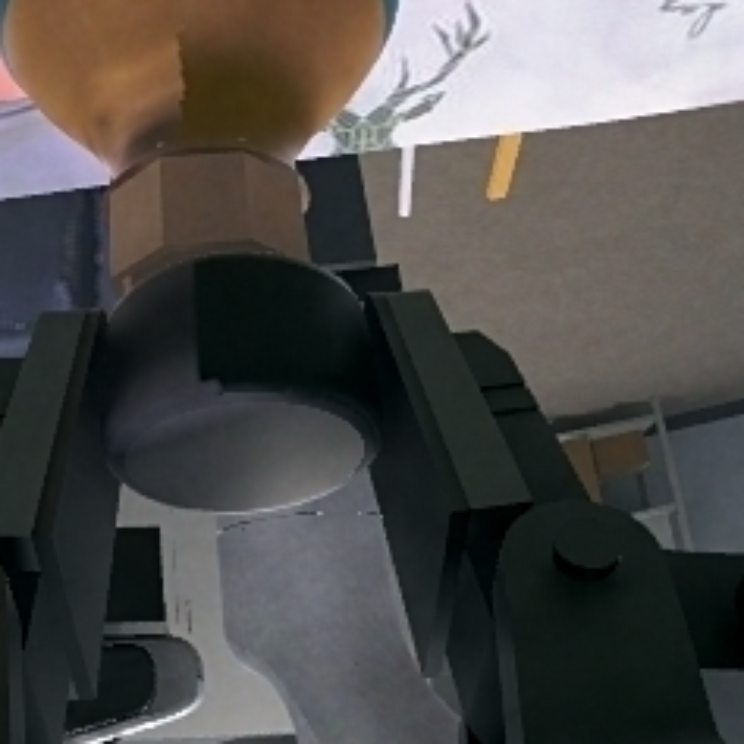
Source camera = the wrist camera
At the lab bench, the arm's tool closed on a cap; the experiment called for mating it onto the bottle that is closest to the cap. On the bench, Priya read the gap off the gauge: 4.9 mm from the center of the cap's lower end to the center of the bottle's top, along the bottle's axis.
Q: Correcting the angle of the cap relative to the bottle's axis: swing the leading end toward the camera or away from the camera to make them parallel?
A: toward
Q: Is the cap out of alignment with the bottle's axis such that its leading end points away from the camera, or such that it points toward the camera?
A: away
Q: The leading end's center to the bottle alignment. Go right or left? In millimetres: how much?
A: left, 2.6 mm
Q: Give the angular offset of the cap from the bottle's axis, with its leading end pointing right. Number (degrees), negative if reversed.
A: 0.5
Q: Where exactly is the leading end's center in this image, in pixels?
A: [235, 327]
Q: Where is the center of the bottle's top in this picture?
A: [210, 291]
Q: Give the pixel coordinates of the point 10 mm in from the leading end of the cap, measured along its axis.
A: [240, 401]
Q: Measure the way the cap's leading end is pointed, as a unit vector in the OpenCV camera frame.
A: [-0.06, -0.71, 0.70]
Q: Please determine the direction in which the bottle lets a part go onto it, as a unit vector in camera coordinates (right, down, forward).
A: [-0.08, -0.84, 0.53]
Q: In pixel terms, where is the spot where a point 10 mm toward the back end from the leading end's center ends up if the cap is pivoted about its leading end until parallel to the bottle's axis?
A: [242, 409]
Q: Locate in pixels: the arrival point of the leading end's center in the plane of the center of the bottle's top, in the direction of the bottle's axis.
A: [232, 289]
